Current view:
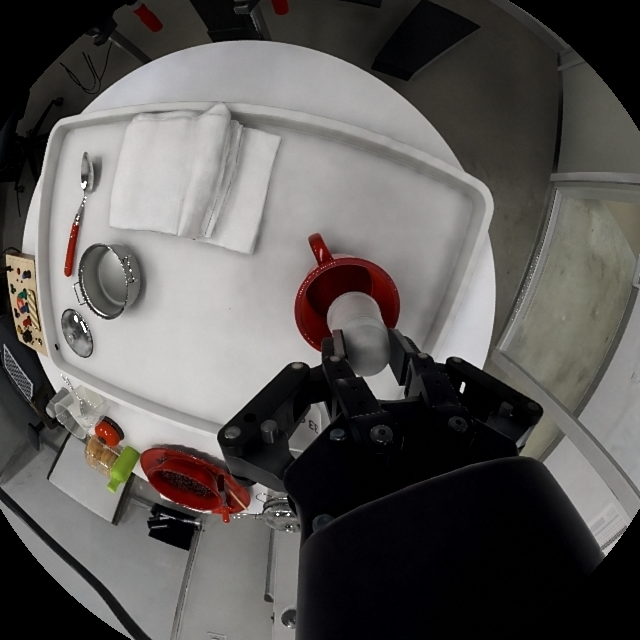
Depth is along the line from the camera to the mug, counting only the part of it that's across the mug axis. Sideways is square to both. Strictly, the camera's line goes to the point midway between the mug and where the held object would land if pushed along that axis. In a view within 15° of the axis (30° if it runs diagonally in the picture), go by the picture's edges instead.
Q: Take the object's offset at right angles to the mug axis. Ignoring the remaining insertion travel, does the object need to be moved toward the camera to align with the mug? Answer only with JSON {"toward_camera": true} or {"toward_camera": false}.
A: {"toward_camera": true}
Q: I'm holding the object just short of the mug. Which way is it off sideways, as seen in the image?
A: Right.
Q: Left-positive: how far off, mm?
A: -1.9 mm
